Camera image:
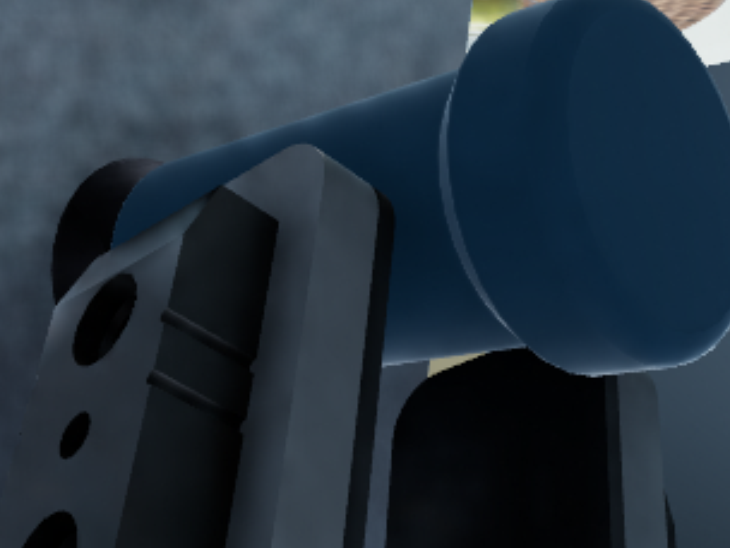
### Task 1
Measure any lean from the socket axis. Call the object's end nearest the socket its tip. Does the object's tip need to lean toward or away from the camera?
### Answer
It needs to lean toward the camera.
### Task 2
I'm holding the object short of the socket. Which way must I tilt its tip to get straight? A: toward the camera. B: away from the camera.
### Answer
A
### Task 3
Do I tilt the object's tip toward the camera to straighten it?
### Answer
Yes.
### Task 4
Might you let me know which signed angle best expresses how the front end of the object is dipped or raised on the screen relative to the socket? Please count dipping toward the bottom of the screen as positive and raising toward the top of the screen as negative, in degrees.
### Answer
+3°
